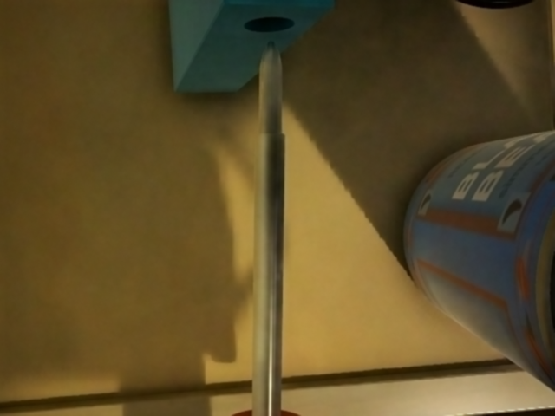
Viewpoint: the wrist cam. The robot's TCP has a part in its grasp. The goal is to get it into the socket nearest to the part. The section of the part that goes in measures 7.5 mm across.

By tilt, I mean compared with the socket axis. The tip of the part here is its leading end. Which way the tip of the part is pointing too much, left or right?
It points too much to the right.
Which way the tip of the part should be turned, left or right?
It should be turned to the left.
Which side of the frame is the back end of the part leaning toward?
Left
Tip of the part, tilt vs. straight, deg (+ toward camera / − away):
4.2°
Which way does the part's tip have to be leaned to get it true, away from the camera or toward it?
Away
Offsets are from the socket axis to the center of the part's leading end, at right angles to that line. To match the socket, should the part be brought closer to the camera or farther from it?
Closer
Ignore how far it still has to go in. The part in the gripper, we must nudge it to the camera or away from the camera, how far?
To the camera, 4.5 mm.
